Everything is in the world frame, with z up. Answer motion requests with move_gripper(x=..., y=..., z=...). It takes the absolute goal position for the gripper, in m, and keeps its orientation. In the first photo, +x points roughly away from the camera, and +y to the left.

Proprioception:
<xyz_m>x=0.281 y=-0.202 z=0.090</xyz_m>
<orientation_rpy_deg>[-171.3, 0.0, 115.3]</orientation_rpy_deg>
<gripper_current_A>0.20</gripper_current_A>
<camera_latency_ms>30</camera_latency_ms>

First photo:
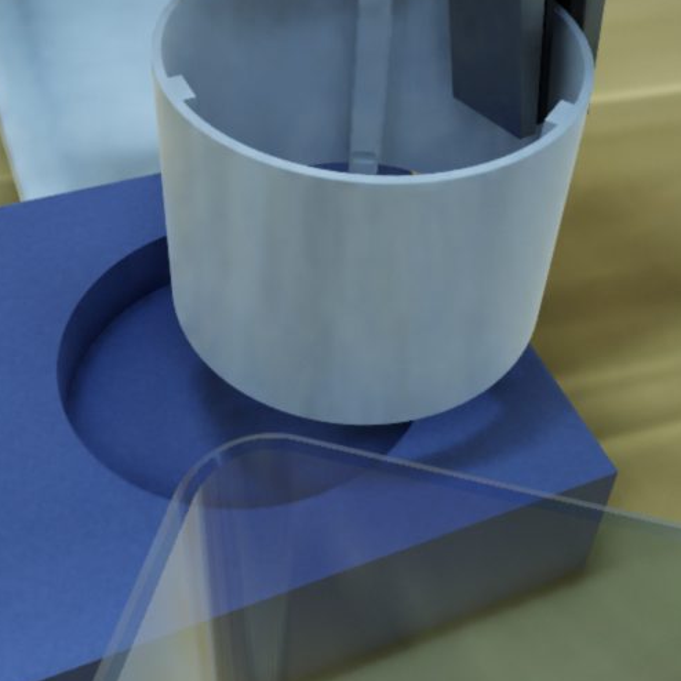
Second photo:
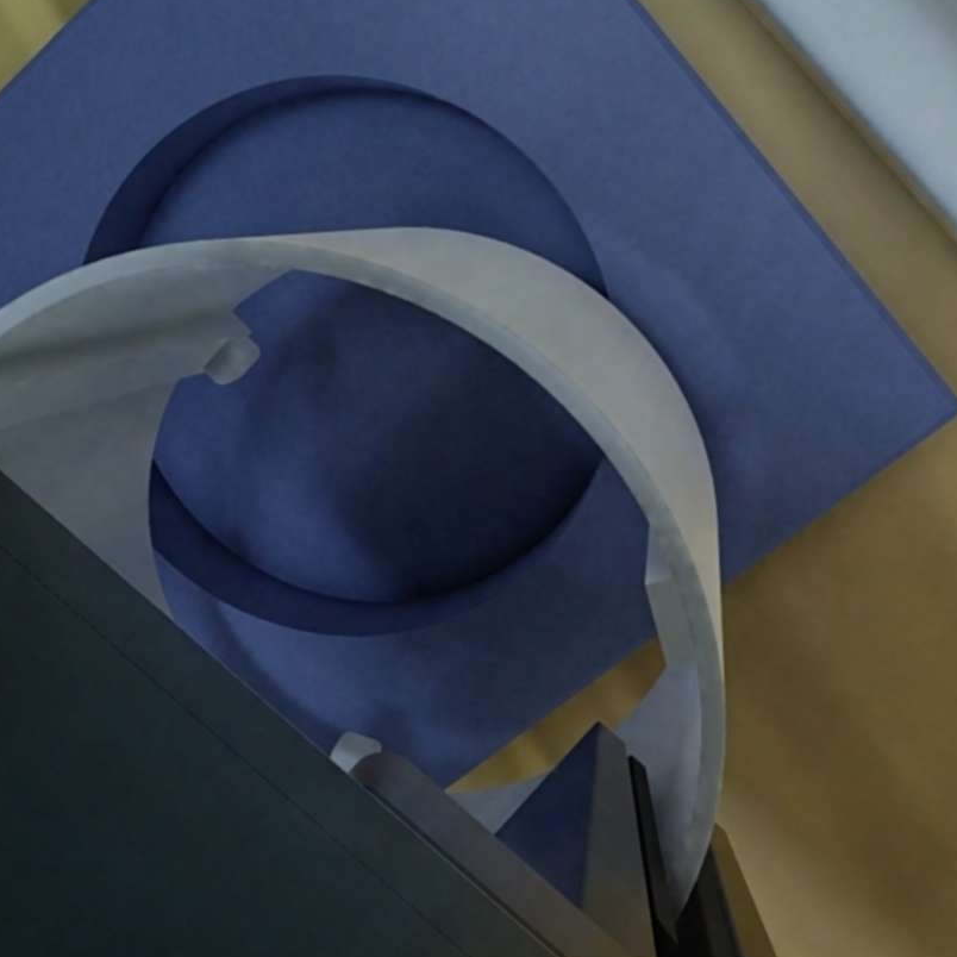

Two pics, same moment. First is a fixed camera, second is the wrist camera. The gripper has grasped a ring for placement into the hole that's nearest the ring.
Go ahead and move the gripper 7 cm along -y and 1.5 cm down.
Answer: move_gripper(x=0.281, y=-0.272, z=0.075)
